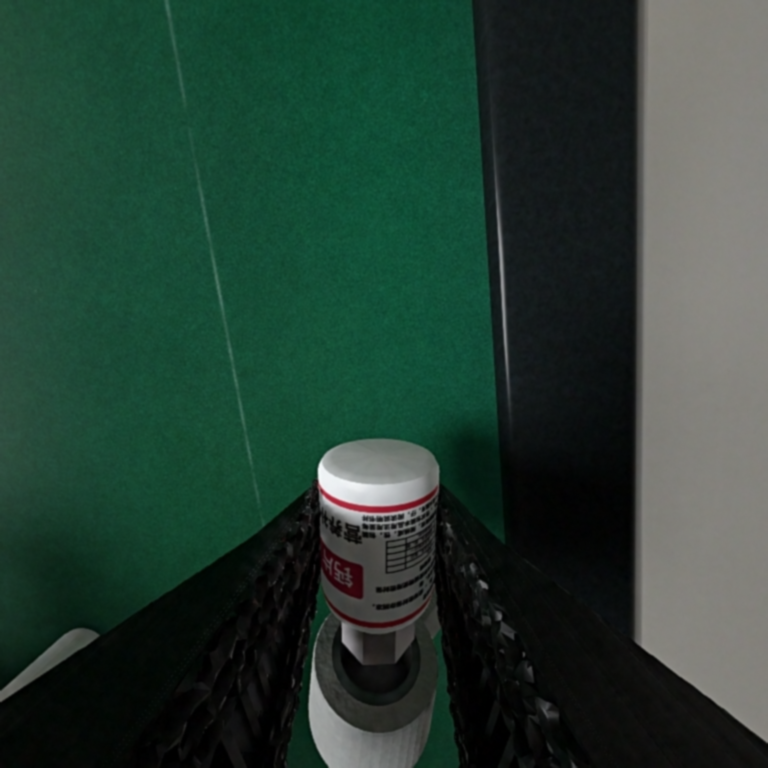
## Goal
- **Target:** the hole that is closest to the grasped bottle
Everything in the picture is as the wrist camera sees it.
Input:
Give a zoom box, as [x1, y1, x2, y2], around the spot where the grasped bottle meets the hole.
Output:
[150, 348, 570, 768]
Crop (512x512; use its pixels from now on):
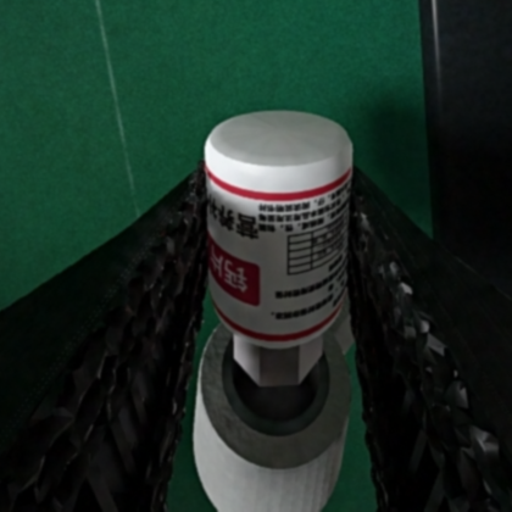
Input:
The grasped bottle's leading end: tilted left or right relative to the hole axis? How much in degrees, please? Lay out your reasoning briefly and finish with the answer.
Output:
Leading end at [278, 337]
50 mm back along its center line: [279, 164]
If it were straight, that would be at [299, 165]
The difference has a component of 20.8 px left
At about 3.96 px/mm, that's 20.8 / 3.96 = 5.3 mm
Its back end leans asin(5.3 / 50) = 6° that way, so its leading end points right
Answer: Right, 6°
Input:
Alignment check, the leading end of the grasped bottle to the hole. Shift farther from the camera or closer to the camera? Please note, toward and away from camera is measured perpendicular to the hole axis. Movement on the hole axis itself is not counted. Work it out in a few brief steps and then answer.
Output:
Leading end at [278, 337], hole at [276, 366]
Gap along the axis ≈ 14.6 mm
Pushed straight in, it lands at [272, 383]
Its miss has a component of 17.8 px closer to the camera
Scale that way ≈ 3.9 px/mm
Offset = 17.8 / 3.9 = 4.6 mm
Answer: Farther
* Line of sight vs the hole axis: 39°
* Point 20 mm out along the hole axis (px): [283, 305]
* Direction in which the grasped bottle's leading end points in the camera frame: [-0.01, 0.99, 0.13]
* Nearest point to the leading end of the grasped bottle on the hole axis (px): [281, 322]
